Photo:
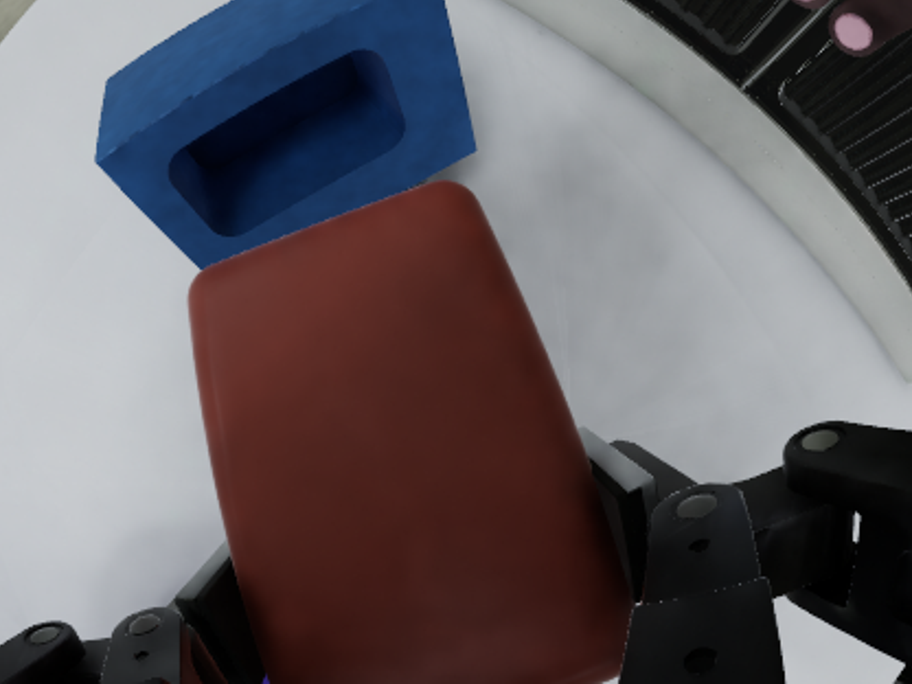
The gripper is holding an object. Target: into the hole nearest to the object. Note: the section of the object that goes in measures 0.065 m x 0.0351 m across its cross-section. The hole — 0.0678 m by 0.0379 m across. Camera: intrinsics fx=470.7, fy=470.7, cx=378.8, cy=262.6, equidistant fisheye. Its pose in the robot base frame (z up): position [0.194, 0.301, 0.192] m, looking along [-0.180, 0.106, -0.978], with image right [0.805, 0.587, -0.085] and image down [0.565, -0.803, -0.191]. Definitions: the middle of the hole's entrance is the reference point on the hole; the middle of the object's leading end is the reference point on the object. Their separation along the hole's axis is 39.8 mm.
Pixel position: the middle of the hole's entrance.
(292, 148)

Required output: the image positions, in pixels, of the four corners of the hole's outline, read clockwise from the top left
(155, 165), (377, 38), (411, 139), (225, 245)

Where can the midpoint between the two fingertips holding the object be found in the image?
(423, 506)

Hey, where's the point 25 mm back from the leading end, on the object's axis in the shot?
(362, 351)

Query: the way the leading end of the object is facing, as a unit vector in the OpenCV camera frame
[-0.27, -0.84, 0.46]

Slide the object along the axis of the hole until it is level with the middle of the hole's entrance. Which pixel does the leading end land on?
(286, 156)

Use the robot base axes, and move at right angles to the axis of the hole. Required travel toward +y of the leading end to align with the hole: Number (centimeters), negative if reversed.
0.27

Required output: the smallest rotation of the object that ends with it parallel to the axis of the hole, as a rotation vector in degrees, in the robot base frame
[-8, -6, 10]

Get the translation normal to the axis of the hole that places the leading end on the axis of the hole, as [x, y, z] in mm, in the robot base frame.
[0.5, 2.7, 1.4]

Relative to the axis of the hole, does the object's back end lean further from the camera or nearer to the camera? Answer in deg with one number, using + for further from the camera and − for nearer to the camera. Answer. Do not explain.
9.9

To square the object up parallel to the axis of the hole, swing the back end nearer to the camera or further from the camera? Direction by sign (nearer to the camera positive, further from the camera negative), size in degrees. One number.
9.9

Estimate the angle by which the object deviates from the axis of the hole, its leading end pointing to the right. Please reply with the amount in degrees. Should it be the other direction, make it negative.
10.7

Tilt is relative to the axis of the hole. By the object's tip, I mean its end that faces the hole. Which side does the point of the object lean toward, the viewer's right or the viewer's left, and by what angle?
The viewer's right, 10.7°

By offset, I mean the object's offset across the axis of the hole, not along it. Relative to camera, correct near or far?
Near

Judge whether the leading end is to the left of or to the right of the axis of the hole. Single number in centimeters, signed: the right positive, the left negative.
-0.25

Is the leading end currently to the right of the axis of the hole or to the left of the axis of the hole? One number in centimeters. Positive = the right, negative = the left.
-0.25

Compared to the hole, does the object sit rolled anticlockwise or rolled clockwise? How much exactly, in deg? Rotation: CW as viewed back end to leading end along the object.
1.0 deg clockwise

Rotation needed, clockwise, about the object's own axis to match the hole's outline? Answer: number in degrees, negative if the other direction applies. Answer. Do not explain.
-1.0
